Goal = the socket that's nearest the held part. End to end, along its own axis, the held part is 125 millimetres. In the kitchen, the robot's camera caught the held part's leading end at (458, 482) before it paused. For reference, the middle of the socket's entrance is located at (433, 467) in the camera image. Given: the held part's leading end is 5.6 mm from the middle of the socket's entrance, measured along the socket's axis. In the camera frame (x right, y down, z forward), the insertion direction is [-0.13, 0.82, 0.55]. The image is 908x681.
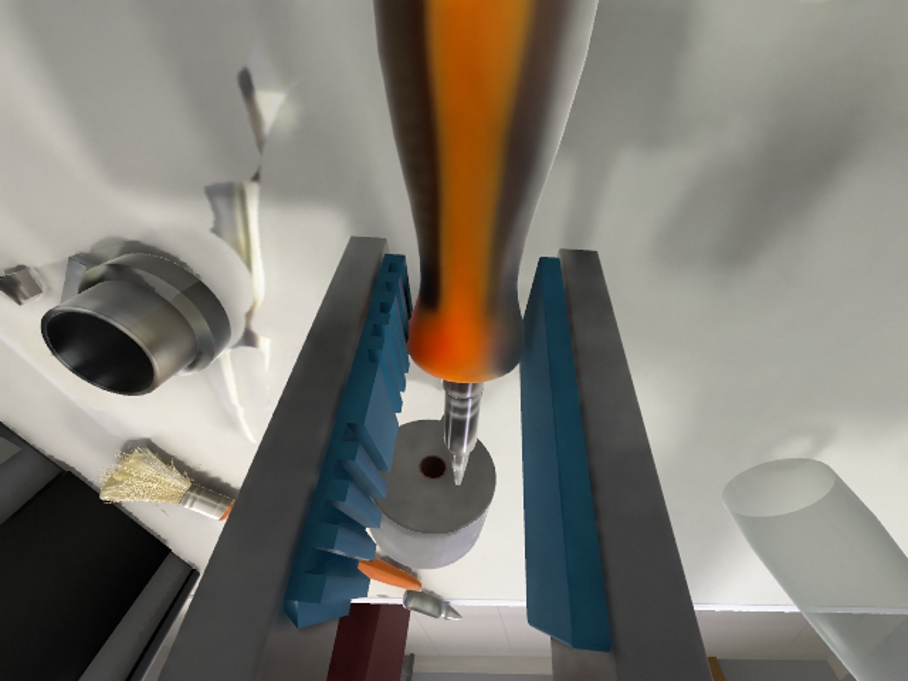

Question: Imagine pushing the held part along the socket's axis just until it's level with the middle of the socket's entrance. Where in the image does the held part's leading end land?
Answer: (455, 494)
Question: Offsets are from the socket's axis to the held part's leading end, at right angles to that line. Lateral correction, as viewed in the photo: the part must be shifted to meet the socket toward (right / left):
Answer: Left
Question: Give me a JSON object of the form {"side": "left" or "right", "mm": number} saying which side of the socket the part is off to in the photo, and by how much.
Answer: {"side": "right", "mm": 7.8}
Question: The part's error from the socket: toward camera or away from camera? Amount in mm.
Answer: Toward camera, 7.2 mm.
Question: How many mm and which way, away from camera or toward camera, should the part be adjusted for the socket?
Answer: 7.2 mm away from the camera.
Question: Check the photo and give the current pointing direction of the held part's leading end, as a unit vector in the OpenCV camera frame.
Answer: [-0.02, 0.82, 0.56]
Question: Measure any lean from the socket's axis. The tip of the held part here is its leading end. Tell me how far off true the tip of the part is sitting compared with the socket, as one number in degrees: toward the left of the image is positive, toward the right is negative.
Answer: -6°
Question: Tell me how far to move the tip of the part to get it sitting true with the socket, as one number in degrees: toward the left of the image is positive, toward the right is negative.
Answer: 6°
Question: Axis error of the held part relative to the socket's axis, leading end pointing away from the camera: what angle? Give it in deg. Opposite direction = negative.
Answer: 1
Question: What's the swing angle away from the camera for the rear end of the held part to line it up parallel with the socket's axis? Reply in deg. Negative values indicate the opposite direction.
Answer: 1
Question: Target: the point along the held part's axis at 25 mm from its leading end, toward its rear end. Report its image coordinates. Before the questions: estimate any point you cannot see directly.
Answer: (461, 417)
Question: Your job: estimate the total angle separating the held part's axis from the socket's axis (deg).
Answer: 6°
